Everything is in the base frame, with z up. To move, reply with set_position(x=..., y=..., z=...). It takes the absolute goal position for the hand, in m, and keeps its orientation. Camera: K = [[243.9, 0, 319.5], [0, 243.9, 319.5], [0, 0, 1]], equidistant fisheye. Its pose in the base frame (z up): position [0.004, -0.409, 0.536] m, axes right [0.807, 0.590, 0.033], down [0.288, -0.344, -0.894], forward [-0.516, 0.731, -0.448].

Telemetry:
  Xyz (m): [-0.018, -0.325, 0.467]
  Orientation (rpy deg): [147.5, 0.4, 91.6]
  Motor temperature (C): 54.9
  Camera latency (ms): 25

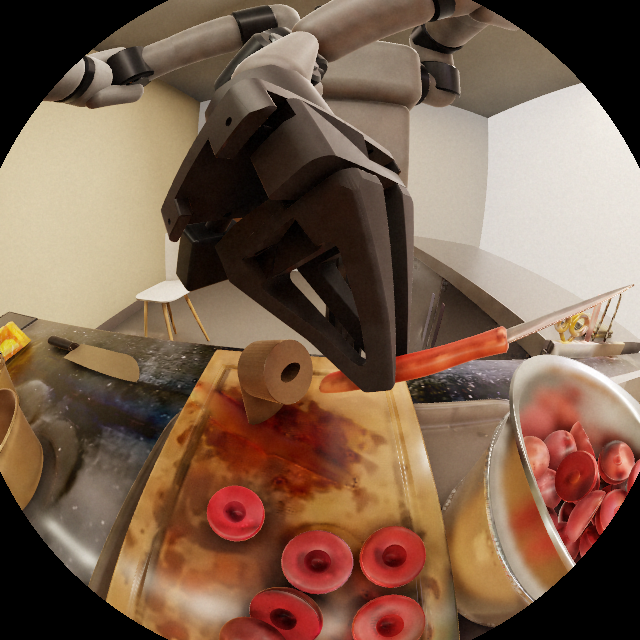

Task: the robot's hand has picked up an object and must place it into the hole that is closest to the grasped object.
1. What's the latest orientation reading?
[147.5, 0.4, 91.6]

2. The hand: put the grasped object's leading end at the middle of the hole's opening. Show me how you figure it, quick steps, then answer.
Now at [-0.018, -0.325, 0.467]
Move by [-0.026, 0.000, -0.005]
x: -0.018 - 0.026 = -0.044
y: -0.325 + 0.000 = -0.325
z: 0.467 - 0.005 = 0.462
Final answer: set_position(x=-0.044, y=-0.325, z=0.462)

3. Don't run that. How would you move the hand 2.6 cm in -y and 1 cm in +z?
set_position(x=-0.018, y=-0.351, z=0.477)
